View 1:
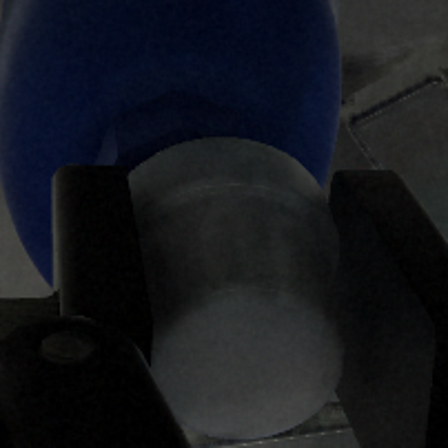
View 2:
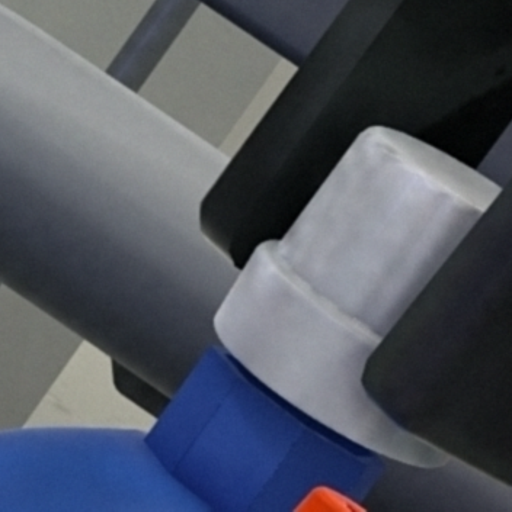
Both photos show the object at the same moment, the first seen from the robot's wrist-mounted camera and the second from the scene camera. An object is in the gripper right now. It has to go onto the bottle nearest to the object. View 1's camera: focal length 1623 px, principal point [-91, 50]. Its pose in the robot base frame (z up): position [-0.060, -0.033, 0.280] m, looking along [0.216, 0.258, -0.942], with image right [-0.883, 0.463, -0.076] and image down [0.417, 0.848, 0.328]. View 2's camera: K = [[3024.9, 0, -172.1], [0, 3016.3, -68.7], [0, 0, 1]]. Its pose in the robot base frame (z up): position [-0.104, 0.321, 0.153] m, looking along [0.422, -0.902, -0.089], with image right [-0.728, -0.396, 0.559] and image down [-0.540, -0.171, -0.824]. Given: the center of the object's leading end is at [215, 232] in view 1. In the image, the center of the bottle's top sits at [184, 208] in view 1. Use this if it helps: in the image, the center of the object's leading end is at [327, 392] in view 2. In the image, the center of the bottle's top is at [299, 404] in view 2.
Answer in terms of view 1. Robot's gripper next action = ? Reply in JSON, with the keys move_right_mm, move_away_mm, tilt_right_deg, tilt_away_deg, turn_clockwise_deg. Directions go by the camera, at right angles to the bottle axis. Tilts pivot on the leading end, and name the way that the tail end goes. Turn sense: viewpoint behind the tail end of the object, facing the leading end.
{"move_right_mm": -2.7, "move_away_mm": -2.2, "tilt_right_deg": 0, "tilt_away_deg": -8, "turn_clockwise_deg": 0}
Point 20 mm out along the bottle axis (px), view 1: [201, 294]
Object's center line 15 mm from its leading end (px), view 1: [234, 314]
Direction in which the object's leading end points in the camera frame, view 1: [0.04, -0.45, 0.89]
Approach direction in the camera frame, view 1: [0.08, -0.33, 0.94]
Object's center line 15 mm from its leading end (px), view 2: [411, 256]
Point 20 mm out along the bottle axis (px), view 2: [422, 229]
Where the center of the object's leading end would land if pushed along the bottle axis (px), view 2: [309, 417]
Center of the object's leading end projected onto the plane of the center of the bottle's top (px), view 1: [212, 221]
